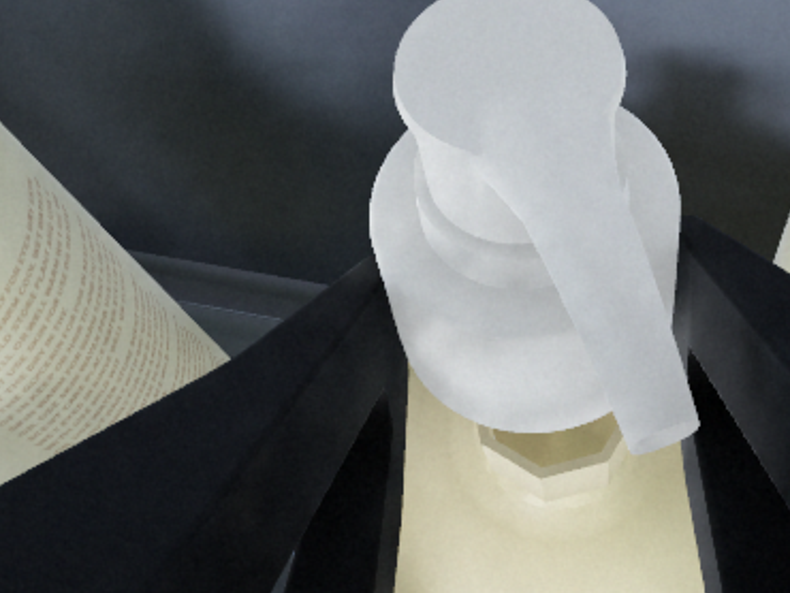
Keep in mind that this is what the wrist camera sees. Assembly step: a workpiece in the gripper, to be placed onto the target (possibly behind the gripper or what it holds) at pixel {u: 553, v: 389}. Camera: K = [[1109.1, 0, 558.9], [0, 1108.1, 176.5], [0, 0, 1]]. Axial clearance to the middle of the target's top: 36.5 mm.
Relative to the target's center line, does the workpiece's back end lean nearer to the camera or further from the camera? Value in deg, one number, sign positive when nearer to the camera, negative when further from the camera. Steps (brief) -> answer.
If it were straight, the workpiece would be seen about 21° from end-on
It's seen about 28° from end-on
Its back end leans 28 - 21 = 7° further from the camera, so its leading end points nearer to the camera
So: -7

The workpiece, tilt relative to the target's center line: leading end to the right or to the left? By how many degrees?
Left, 1 degree

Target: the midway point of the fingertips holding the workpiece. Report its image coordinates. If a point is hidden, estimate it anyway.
[534, 286]

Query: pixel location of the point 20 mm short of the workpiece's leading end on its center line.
[524, 199]

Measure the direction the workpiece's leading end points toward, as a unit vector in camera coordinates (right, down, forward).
[0.04, 0.56, 0.83]

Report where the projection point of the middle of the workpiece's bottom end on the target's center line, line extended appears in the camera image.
[538, 292]
